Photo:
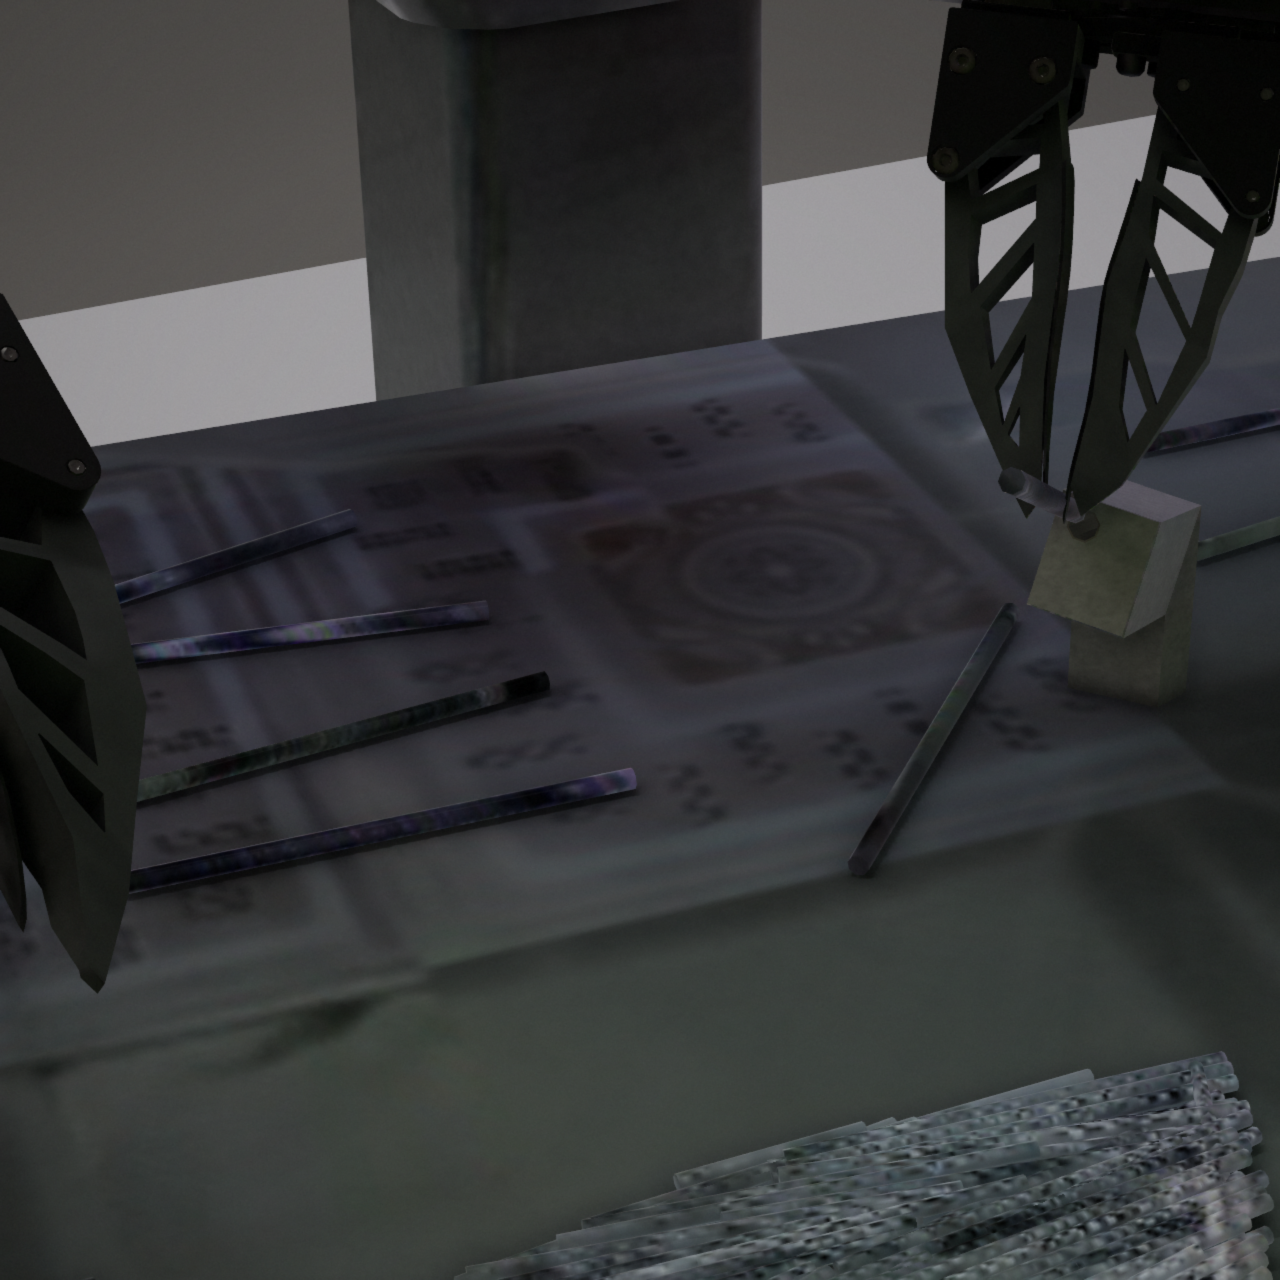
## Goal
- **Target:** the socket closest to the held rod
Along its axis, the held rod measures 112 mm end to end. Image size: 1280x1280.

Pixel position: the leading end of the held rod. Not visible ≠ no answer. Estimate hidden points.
(1074, 511)
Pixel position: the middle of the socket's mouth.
(1083, 525)
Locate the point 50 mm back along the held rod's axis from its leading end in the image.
(1049, 499)
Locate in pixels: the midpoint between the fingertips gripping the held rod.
(1054, 506)
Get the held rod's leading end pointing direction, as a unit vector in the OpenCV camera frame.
[0.24, 0.01, 0.97]
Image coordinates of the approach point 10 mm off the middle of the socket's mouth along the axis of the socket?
(1072, 529)
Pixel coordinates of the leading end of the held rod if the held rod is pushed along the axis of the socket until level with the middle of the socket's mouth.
(1077, 510)
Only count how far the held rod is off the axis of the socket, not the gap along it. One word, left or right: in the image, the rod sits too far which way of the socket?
left
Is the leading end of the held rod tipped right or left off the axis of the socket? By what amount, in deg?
left, 7°
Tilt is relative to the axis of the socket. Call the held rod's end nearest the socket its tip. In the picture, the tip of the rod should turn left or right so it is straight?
right
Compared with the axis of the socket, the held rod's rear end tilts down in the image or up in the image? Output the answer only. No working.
up
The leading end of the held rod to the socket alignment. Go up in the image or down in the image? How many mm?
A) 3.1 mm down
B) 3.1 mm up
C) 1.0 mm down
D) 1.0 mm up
A
